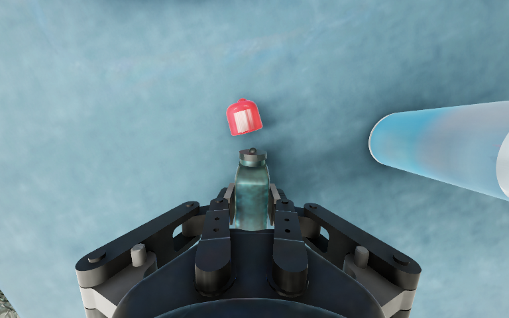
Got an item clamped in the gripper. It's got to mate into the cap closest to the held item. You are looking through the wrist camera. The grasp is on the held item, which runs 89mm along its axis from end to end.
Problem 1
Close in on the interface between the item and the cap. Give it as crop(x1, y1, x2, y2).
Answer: crop(210, 100, 340, 230)
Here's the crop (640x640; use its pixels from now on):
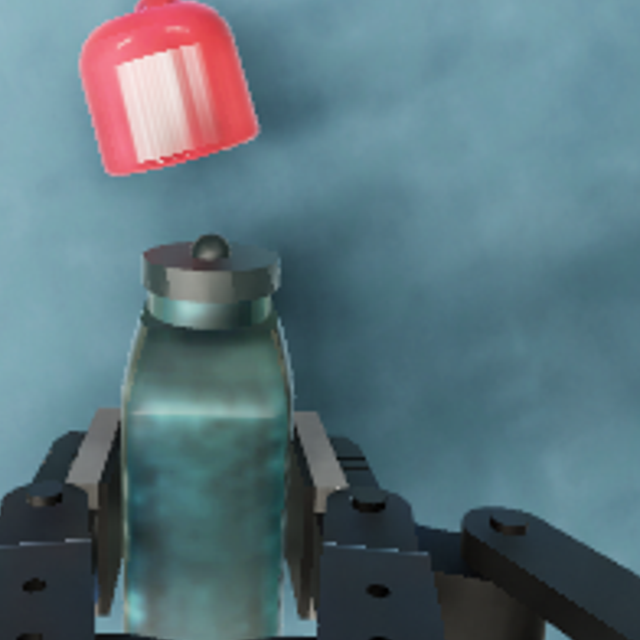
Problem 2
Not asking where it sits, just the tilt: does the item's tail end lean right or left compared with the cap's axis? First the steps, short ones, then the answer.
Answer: Leading end at (211, 233)
50 mm back along its center line: (205, 495)
If it were straight, that would be at (280, 489)
The difference has a component of 73.7 px left
At about 5.36 px/mm, that's 73.7 / 5.36 = 13.8 mm
Its tail end leans asin(13.8 / 50) = 16° that way, so its leading end points right
Answer: Left
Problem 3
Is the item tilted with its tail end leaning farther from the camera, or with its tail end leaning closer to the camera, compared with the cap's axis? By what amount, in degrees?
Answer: Farther, 2°
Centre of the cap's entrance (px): (183, 155)
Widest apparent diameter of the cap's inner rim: 135 px
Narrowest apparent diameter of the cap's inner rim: 10 px
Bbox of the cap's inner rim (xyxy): [118, 137, 249, 174]
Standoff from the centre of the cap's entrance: 13.1 mm
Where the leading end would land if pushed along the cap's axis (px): (191, 158)
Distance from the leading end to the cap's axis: 11.2 mm
